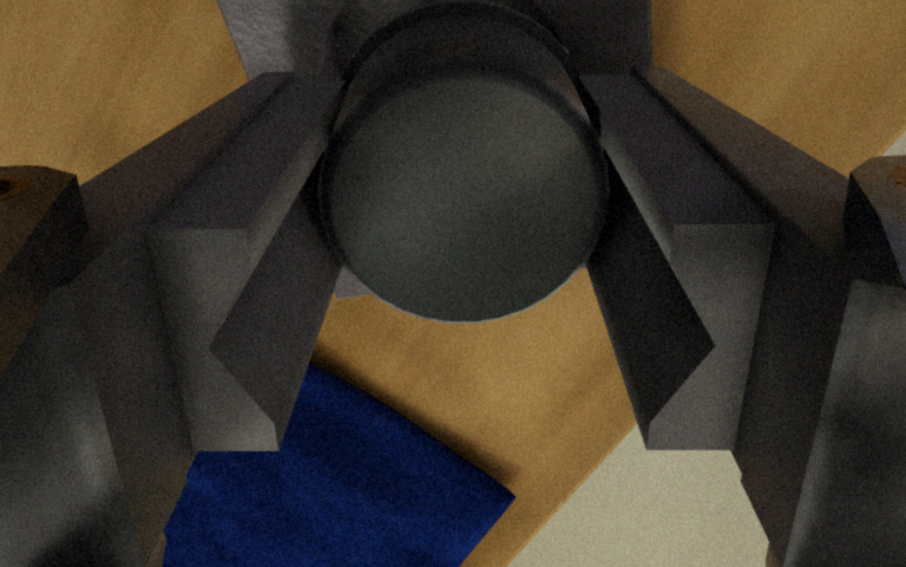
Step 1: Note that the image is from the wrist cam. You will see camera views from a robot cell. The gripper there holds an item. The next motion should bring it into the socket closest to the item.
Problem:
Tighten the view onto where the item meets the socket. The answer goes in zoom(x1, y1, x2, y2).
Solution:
zoom(180, 0, 690, 510)
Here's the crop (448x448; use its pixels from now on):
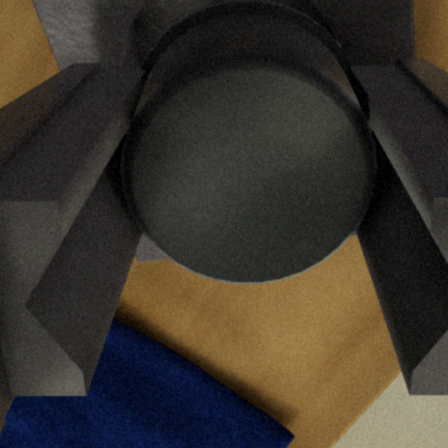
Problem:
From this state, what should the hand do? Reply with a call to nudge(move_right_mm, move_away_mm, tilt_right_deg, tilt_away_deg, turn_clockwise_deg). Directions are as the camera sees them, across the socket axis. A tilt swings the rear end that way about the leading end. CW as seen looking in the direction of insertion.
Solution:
nudge(-3.3, -1.3, -2, 10, 0)
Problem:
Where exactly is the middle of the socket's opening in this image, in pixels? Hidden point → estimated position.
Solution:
(230, 82)
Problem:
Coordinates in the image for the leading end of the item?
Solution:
(246, 117)
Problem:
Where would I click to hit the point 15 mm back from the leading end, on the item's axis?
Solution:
(248, 153)
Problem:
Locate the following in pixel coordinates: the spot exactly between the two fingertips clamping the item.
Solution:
(248, 132)
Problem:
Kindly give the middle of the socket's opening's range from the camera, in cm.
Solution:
12.1 cm
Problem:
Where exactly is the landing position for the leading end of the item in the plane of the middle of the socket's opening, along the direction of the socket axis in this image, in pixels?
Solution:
(248, 91)
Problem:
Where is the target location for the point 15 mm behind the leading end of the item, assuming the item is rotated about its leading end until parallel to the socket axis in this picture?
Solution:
(243, 168)
